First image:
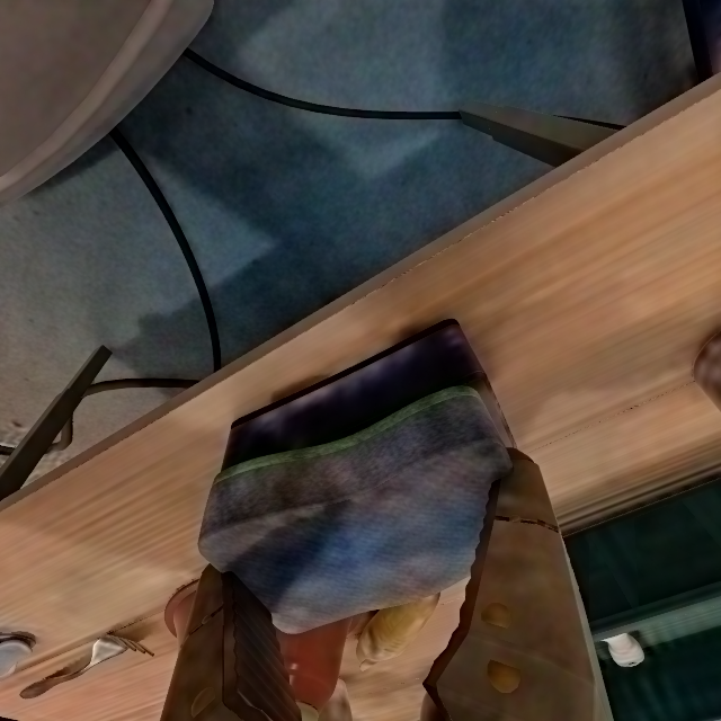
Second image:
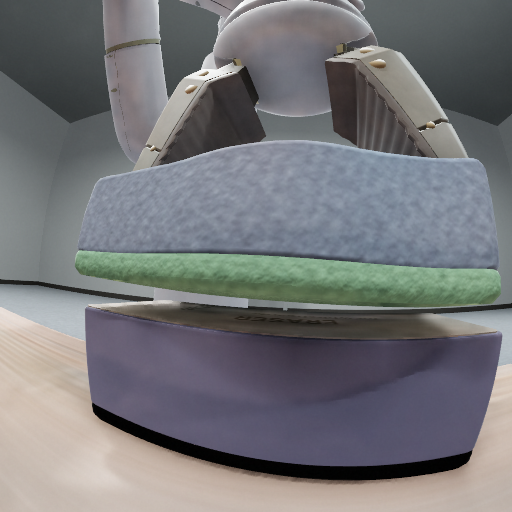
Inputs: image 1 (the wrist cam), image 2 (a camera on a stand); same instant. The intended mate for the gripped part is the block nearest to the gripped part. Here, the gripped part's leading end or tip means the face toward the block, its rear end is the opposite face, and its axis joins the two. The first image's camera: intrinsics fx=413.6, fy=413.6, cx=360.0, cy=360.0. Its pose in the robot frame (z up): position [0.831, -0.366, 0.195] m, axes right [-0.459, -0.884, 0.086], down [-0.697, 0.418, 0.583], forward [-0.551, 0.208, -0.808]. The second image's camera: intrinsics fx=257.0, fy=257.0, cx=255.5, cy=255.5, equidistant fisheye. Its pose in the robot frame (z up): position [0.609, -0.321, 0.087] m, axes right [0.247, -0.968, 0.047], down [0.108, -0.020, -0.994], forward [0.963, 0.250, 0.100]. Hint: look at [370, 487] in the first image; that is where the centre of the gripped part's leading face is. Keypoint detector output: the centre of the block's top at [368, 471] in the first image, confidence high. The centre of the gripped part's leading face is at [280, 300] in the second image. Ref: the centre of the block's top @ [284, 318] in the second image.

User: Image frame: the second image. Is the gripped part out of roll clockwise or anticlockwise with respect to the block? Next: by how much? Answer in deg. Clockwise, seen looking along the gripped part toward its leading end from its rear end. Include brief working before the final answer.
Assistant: Across its leading end, its midline runs from [146, 286] to [456, 306]
Matched to the block, that would run from [137, 284] to [449, 306]
So it's rolled about 6° clockwise
Answer: Clockwise, 6 degrees

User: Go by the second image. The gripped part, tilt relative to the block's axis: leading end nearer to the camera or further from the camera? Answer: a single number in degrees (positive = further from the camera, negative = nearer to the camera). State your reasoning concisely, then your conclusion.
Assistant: If it were straight, the gripped part would be seen about 86° from end-on
It's seen about 91° from end-on
Its rear end leans 91 - 86 = 5° further from the camera, so its leading end points nearer to the camera
Answer: -5

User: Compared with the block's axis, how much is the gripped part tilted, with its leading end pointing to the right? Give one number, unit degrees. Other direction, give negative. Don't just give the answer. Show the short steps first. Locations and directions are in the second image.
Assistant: Leading end at [280, 300]
30 mm back along its center line: [286, 211]
If it were straight, that would be at [283, 208]
The difference has a component of 3.2 px to the right
At about 2.96 px/mm, that's 3.2 / 2.96 = 1.1 mm
Its rear end leans asin(1.1 / 30) = 2° that way, so its leading end points to the left
Answer: -2

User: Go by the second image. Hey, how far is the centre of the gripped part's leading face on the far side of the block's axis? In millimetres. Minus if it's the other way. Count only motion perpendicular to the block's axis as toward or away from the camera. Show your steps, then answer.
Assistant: The second image: leading end at [280, 300], block at [284, 318]
The first image: leading end at [370, 487], block at [368, 471]
Let g be the gap along the axis, d the offset away from the second image's camera, and s the offset to the right in the second image
s ≈ -1.5 mm
In the second image it looks 5.8 mm out along the axis: 0.99 g + 0.14 d = 5.8
In the first image it looks 6.6 mm out along the axis: 0.78 g - 0.54 d - 0.32 s = 6.6
Solving: g = 6.2 mm, d = -2.4 mm
Answer: -2.4
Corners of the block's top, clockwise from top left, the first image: [211, 488], [484, 369], [521, 455], [283, 546]
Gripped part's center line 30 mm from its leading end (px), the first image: [377, 548]
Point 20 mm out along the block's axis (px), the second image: [287, 258]
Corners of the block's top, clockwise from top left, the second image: [79, 304], [168, 299], [431, 312], [511, 331]
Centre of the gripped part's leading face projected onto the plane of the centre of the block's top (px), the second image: [279, 319]
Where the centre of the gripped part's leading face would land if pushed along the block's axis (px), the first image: [368, 475]

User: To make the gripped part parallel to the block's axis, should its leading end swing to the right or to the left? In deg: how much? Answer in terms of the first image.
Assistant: Left, 1 degree

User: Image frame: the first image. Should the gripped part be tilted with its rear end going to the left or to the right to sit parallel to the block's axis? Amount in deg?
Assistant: Right, 1 degree
